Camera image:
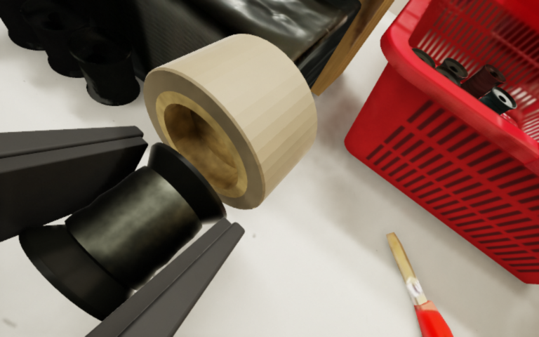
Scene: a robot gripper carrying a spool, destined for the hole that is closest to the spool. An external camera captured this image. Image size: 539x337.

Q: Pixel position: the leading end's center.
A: (189, 184)
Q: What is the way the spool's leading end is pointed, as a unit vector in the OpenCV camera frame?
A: [0.61, -0.61, 0.50]
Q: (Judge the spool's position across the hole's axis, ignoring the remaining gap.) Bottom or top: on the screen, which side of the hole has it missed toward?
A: bottom
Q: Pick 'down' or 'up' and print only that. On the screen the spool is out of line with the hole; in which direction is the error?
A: down
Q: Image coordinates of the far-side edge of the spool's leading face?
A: (180, 189)
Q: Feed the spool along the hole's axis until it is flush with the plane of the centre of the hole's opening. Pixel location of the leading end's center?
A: (210, 167)
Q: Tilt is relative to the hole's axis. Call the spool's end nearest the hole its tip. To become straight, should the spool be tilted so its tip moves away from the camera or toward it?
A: It should be tilted so its tip moves away from the camera.
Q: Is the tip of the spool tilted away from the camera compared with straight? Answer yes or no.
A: no
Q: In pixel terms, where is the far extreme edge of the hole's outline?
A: (186, 162)
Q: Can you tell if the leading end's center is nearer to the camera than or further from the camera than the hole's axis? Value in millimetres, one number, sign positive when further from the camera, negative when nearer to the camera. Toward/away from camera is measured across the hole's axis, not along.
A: 2.3
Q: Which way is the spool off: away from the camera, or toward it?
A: away
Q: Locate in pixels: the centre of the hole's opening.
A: (199, 150)
